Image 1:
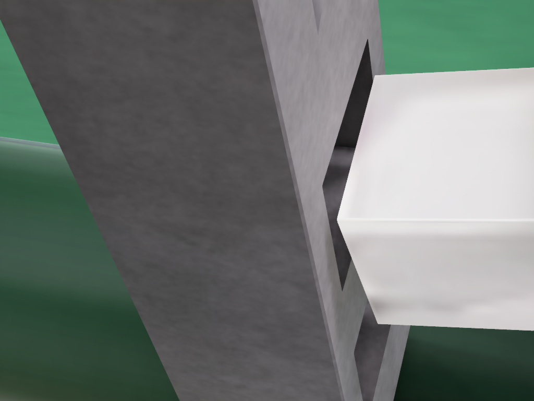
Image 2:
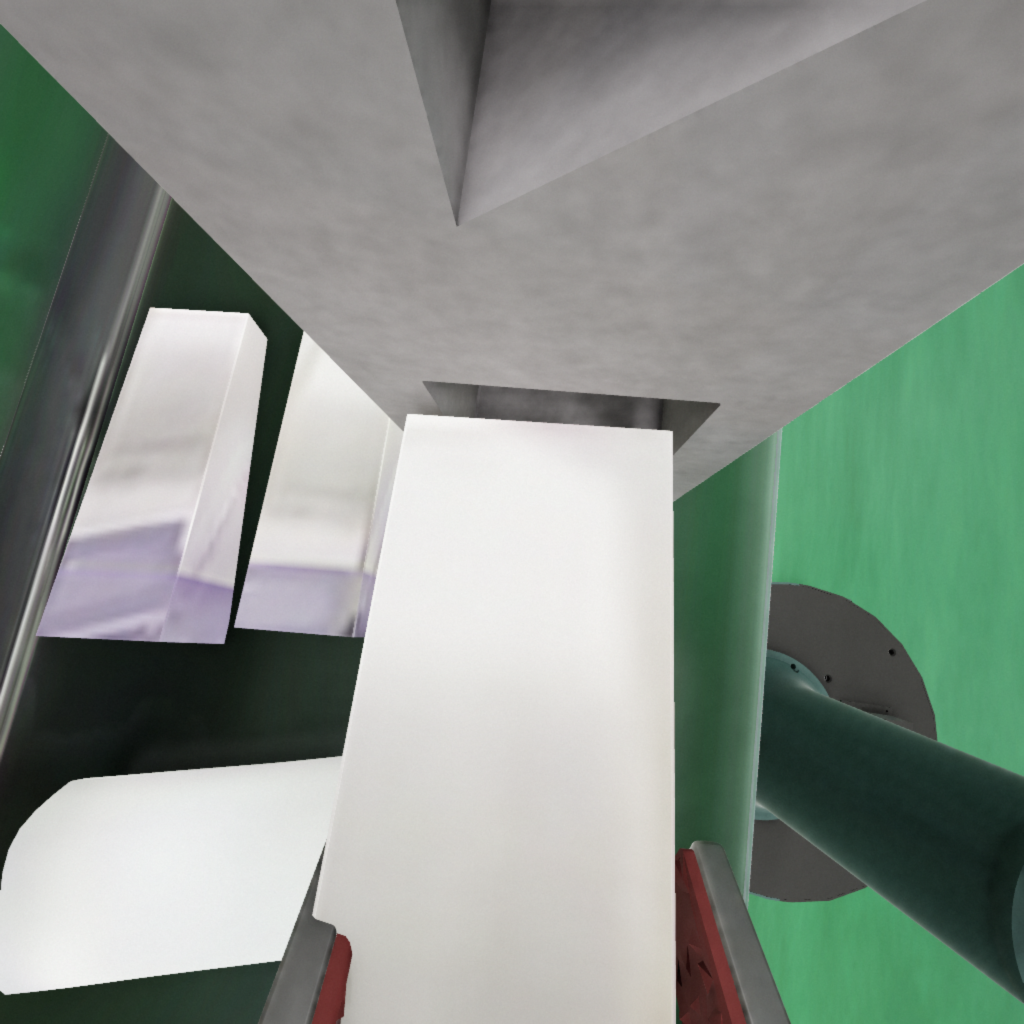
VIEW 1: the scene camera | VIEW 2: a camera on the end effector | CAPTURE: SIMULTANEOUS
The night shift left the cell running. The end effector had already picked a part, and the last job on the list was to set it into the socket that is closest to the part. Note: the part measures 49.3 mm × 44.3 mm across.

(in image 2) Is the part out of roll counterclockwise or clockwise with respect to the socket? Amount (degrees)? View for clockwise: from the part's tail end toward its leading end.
clockwise, 1°
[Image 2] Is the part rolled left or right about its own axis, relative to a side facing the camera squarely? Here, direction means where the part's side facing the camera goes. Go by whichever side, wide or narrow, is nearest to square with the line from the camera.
left
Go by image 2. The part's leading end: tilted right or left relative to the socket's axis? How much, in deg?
left, 1°
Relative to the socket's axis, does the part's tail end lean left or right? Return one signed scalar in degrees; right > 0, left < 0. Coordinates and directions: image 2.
1
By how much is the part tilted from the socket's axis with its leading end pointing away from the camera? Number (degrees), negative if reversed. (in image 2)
9
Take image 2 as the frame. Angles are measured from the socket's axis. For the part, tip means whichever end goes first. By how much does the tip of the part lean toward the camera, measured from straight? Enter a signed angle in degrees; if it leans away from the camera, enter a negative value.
-9°
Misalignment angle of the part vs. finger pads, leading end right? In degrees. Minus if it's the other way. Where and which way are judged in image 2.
0
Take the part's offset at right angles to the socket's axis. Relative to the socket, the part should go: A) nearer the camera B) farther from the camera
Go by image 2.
A
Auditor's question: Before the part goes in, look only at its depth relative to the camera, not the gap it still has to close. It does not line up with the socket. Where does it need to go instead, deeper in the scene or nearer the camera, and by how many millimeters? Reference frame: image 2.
Nearer the camera, 6.7 mm
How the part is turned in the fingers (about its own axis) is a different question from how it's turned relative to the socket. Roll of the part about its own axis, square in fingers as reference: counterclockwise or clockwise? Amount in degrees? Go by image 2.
counterclockwise, 7°
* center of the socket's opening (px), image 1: (354, 166)
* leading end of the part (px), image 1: (376, 200)
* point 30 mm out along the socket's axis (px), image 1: (468, 178)
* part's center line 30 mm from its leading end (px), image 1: (490, 199)
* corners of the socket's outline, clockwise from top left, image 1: (367, 37), (381, 150), (342, 292), (322, 186)
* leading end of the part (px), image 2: (536, 469)
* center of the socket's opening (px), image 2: (563, 435)
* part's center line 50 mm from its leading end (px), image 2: (515, 702)
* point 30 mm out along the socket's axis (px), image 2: (548, 573)
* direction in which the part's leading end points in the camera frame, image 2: [0.10, -0.95, 0.29]
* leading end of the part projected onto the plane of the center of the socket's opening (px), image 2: (539, 442)
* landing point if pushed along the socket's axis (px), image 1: (352, 197)
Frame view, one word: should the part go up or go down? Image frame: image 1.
up
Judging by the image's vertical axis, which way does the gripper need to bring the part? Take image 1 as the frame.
Up
